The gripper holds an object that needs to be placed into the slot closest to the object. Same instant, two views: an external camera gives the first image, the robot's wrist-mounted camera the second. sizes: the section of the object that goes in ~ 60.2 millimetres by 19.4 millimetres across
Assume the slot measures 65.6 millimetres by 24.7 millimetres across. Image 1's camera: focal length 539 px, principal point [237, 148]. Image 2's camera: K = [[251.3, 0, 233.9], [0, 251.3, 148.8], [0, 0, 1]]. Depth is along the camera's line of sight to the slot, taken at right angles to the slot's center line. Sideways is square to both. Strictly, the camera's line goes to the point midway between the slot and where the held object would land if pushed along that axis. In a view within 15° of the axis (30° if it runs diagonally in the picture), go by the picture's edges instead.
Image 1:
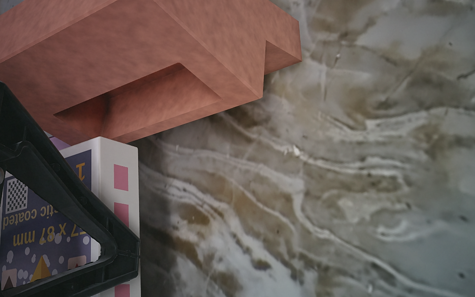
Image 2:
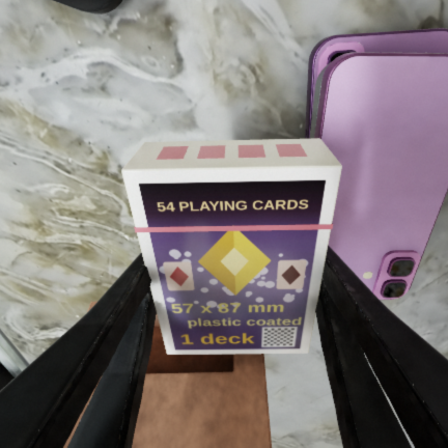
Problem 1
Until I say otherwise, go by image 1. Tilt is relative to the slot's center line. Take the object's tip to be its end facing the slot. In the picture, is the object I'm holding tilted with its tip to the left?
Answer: Yes

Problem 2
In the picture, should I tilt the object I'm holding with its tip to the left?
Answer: No

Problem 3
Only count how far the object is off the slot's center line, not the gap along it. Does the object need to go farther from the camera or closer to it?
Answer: Closer to the camera, by 28.0 mm.

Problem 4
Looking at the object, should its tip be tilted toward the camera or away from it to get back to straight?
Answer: away

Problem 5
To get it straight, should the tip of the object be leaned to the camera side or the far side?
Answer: Lean it 8° to the far side.

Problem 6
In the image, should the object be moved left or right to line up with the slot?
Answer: Right
